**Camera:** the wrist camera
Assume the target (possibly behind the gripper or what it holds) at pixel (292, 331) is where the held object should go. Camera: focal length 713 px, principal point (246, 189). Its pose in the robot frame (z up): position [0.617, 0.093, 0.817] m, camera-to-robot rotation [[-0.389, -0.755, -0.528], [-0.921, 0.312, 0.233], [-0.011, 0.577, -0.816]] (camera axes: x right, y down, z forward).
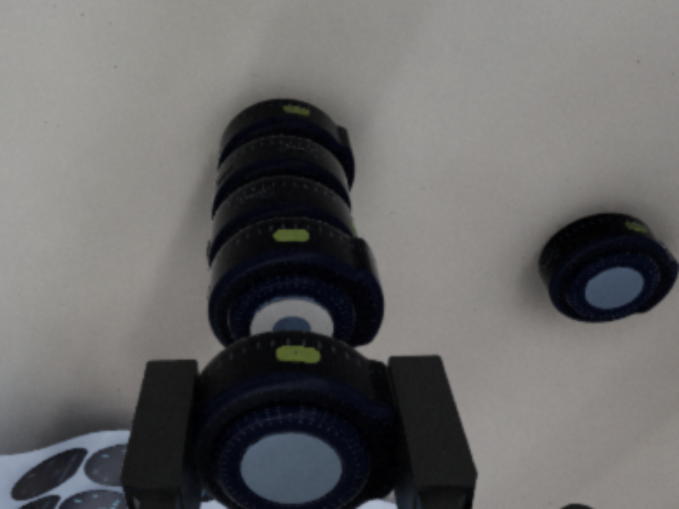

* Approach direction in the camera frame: [0.01, -0.58, 0.82]

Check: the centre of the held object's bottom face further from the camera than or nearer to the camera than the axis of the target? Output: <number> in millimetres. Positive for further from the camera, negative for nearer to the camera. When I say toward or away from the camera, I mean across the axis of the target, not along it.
-1.0

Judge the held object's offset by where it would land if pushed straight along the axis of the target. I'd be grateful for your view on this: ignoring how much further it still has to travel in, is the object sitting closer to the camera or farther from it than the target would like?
closer

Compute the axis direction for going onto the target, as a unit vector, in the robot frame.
[0.00, 0.00, -1.00]
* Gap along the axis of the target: 16.0 mm

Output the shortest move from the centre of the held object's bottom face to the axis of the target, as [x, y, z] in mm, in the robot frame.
[-1.0, 0.2, 0.0]

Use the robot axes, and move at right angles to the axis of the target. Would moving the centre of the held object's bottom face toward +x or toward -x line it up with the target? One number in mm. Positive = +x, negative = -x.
-1.0
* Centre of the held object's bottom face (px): (295, 404)

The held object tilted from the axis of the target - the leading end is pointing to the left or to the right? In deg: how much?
Right, 1°
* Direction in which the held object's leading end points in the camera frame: [0.04, -0.47, 0.88]
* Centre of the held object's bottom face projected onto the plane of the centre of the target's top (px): (291, 326)

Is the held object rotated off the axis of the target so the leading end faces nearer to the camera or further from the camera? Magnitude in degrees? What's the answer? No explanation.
Further, 8°

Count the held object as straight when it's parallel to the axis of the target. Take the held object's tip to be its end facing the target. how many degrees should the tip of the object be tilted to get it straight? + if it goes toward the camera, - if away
+8°
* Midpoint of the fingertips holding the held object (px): (295, 415)
